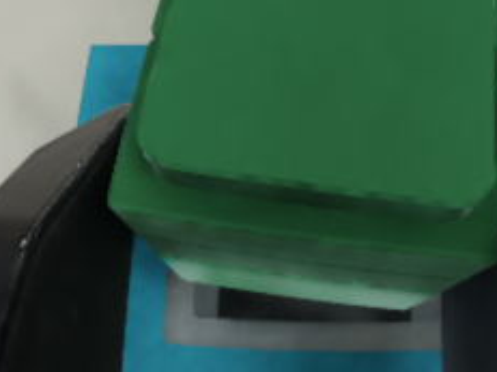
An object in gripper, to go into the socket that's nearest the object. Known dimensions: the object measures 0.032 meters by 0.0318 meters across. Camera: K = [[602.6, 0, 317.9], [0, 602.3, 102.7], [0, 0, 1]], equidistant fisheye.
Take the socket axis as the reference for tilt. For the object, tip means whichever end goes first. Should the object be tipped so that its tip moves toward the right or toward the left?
Its tip should move toward the right.
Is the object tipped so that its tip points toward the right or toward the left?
Its tip points toward the left.
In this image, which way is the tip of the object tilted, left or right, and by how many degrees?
Left, 2.3 degrees
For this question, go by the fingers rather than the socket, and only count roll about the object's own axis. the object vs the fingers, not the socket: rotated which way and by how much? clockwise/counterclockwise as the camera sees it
clockwise, 5.9°
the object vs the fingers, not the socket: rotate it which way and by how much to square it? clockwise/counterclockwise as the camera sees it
counterclockwise, 5.9°
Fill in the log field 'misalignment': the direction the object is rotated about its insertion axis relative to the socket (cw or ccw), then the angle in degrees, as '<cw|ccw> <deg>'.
cw 6.4
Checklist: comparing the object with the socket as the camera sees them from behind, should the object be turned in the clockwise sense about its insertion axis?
No
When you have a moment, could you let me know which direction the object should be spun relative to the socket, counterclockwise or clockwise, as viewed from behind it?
Counterclockwise
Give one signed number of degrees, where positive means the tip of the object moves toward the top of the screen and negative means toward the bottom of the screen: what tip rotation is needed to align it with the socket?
2.3
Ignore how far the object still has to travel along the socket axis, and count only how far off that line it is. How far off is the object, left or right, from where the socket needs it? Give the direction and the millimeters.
1.5 mm left
